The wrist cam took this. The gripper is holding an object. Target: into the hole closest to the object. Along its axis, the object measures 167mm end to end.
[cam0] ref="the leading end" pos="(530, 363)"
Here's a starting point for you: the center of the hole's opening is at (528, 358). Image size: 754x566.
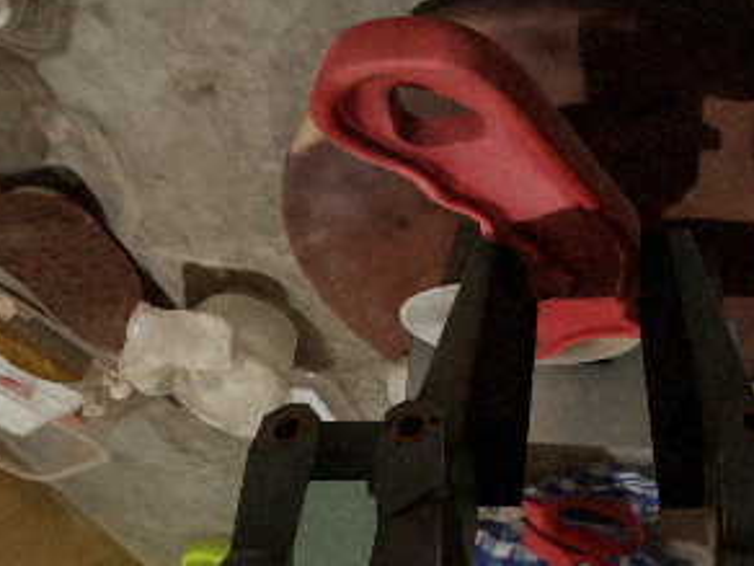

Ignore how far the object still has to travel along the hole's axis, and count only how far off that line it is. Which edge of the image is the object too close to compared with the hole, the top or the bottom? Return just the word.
bottom

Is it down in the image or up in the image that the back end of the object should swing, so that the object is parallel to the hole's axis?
Down

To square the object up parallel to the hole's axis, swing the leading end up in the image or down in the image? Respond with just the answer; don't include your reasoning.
Up

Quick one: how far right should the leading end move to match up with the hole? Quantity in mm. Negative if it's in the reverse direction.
-1.2

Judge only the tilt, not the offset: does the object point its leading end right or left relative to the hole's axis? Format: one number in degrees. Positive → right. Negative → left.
0

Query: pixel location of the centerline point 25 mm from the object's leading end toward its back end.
(523, 340)

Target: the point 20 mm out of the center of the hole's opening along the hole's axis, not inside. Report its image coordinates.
(522, 357)

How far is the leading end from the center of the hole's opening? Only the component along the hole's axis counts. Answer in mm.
Can't tell exactly when looking along the axis: about 0 to 14 mm. A look from the side would help.

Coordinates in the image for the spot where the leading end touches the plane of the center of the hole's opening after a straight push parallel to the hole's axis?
(531, 363)
